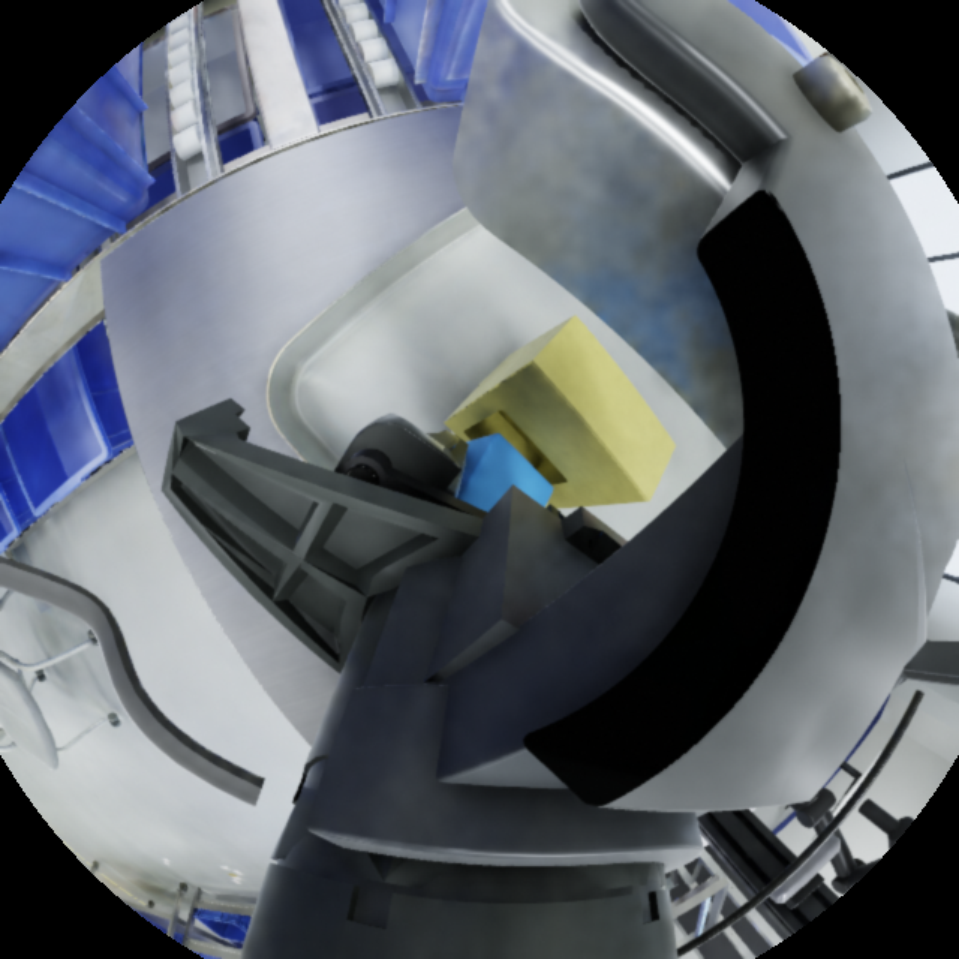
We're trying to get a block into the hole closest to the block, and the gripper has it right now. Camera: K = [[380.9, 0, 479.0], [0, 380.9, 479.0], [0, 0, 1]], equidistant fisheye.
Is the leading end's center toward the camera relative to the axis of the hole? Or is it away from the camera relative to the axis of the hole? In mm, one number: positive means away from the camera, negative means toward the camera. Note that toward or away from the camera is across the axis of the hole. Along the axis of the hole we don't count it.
0.2

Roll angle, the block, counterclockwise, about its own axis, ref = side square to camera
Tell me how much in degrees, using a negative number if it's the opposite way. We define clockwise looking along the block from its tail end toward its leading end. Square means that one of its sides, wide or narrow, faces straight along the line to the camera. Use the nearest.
-29.0

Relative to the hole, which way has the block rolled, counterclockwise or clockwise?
clockwise

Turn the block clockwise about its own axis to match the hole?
no

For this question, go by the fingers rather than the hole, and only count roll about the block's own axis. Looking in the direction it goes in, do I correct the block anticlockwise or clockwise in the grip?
anticlockwise

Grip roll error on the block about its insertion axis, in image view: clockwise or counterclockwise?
clockwise

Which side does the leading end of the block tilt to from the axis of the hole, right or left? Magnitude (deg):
left, 8.1°

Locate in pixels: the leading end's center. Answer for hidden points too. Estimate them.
(502, 465)

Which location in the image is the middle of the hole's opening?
(512, 454)

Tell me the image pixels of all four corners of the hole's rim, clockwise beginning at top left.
(462, 431), (501, 409), (569, 482), (520, 490)

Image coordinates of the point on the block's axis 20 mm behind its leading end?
(482, 501)

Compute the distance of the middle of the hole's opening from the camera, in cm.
17.3 cm

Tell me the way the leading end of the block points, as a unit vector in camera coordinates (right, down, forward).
[0.47, -0.79, 0.39]
